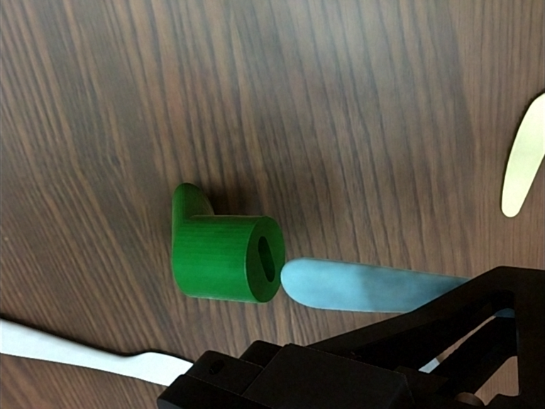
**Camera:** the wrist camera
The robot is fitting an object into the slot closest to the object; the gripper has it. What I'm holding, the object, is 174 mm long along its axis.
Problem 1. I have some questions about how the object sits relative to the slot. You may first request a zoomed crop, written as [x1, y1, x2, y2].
[150, 69, 490, 409]
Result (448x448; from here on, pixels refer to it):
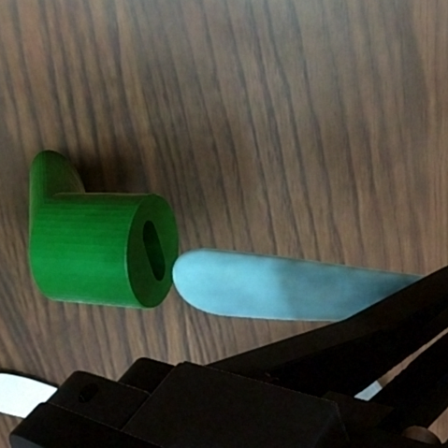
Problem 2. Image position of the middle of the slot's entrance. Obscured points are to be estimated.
[154, 251]
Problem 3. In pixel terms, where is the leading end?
[176, 278]
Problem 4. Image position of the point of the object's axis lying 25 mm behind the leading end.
[252, 285]
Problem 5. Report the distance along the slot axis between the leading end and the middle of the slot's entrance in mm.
20.5 mm
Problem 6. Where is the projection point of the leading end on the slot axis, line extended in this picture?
[210, 254]
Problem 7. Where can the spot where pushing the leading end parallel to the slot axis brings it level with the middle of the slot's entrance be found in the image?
[116, 274]
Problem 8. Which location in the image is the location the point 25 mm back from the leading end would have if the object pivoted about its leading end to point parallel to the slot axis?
[257, 284]
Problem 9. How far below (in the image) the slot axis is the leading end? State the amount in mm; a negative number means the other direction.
+8.1
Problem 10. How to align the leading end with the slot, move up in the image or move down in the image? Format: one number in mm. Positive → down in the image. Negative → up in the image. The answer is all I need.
-8.1
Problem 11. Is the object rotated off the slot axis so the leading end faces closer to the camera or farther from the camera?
Farther
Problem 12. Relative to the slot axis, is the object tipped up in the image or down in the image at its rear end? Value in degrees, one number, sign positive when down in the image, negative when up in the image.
+0.7
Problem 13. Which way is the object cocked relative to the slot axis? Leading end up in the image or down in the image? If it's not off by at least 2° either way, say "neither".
neither
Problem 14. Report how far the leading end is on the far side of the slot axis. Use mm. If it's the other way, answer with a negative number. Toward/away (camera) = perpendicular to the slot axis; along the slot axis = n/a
-24.5
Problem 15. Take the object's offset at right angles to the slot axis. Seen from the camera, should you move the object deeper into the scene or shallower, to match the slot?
Deeper
